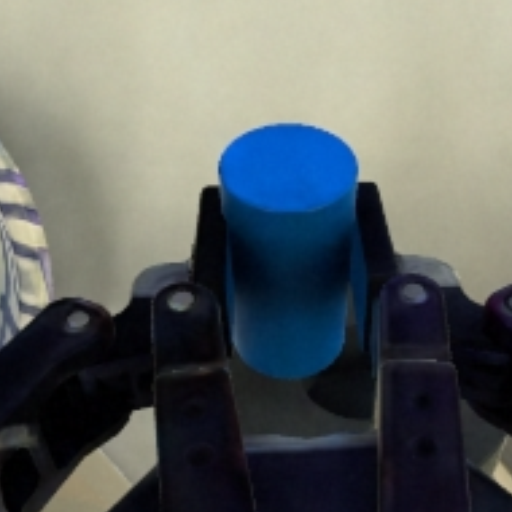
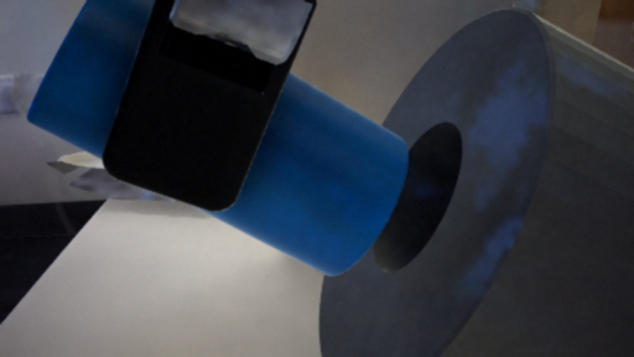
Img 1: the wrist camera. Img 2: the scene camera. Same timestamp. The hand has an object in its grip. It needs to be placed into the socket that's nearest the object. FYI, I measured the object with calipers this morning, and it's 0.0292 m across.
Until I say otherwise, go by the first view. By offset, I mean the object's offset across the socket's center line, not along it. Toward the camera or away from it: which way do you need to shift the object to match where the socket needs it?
Away
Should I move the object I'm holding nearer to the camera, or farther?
I should move it farther.
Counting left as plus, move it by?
-20 mm
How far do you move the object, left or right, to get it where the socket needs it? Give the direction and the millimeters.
20 mm right
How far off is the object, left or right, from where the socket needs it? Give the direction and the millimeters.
20 mm left
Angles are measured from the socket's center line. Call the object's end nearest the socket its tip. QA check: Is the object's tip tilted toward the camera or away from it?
The tip is tilted 4.7° away from the camera.
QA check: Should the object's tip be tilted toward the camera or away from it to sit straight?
The tip should be tilted 4.7° toward the camera.
